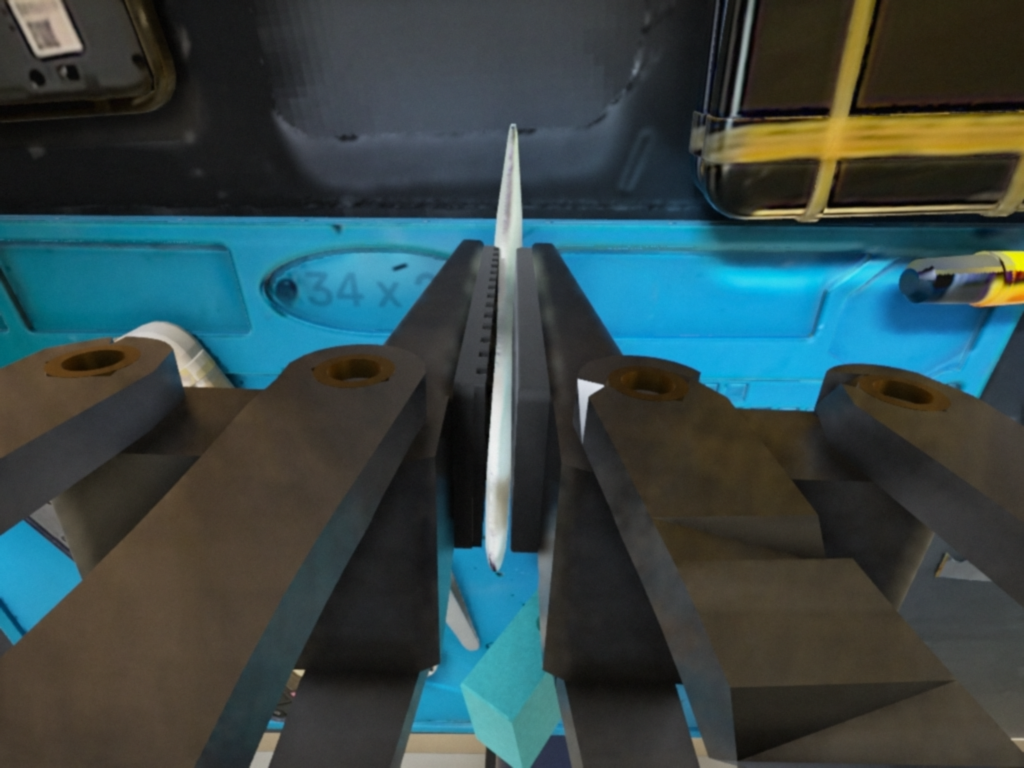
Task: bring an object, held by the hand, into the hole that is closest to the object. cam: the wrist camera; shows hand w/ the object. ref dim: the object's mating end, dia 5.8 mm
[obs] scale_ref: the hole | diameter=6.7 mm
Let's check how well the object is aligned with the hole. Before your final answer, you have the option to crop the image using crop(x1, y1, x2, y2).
crop(400, 500, 600, 700)
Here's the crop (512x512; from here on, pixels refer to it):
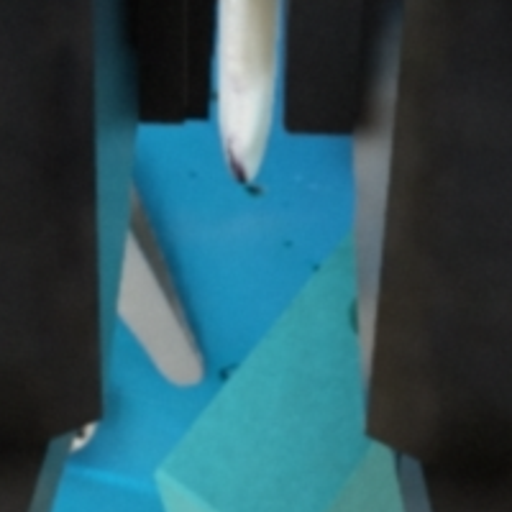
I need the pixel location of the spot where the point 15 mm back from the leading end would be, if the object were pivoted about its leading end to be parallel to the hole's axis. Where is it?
x=223, y=86
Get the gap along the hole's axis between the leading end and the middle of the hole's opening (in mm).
8.2
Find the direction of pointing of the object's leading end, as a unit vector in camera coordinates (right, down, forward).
[-0.04, 0.82, 0.57]
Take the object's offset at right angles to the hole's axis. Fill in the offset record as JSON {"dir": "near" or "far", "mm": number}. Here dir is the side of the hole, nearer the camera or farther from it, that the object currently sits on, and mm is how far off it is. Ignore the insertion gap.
{"dir": "far", "mm": 14.9}
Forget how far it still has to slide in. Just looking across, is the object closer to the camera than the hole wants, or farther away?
farther away
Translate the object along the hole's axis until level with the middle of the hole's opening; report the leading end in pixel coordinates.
x=252, y=224
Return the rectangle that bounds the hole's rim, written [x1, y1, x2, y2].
[347, 287, 408, 342]
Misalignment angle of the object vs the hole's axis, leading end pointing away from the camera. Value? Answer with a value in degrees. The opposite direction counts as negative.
4
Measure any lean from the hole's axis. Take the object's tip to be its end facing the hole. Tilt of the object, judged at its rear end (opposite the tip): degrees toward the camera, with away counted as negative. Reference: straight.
4°
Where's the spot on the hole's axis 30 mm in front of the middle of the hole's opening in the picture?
x=350, y=125
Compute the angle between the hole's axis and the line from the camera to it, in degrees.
35
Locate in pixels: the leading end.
x=242, y=178
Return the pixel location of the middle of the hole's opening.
x=378, y=314
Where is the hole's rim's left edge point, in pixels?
x=347, y=320
